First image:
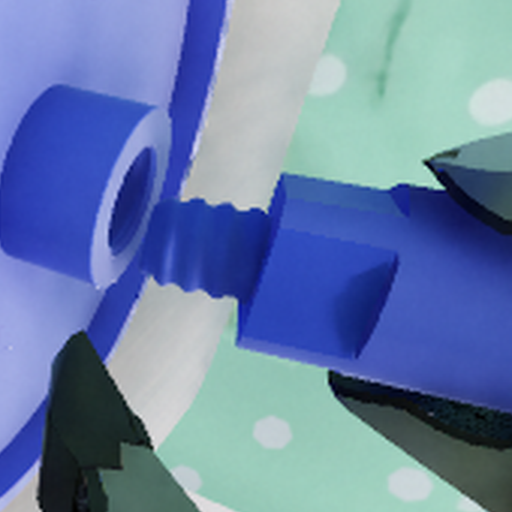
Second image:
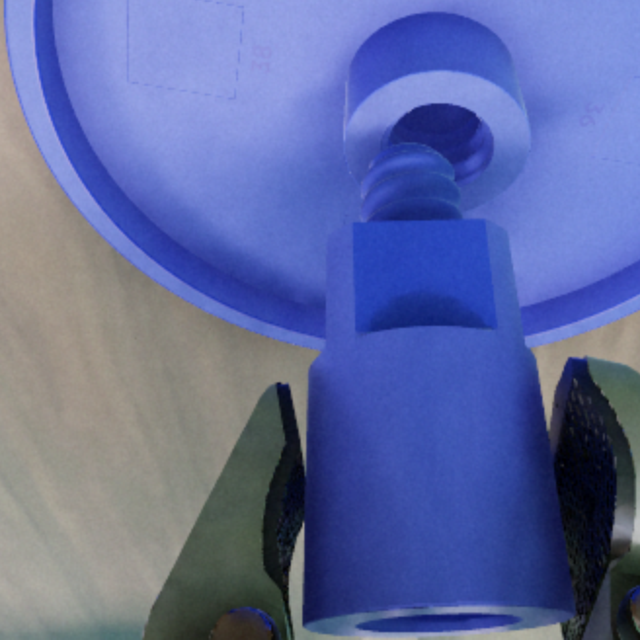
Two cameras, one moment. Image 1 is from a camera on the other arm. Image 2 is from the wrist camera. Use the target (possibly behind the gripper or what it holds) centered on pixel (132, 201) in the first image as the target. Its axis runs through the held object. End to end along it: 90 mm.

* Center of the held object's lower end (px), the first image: [146, 236]
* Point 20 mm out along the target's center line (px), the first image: [214, 225]
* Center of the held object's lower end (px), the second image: [407, 164]
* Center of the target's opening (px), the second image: [437, 148]
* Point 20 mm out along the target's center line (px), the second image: [443, 207]
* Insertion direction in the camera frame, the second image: [0.00, -0.65, 0.76]
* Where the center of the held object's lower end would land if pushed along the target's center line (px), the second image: [407, 149]
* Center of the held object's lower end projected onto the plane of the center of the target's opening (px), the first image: [125, 229]

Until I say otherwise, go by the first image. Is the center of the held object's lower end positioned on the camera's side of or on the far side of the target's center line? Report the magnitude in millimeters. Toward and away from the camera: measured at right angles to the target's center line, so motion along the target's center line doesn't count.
2 mm to the far side

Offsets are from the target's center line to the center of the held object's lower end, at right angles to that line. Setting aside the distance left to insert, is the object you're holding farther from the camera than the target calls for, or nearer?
Farther

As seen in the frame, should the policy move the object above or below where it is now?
Above

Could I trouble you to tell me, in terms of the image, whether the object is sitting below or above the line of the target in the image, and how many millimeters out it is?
Below, 7 mm

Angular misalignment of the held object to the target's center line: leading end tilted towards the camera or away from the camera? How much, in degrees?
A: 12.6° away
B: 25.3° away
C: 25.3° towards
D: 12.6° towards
D

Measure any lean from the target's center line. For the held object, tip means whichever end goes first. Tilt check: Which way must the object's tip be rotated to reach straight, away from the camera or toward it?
The tip must be rotated 12.6° away from the camera.

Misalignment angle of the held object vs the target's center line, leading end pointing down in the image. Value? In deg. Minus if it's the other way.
5.3
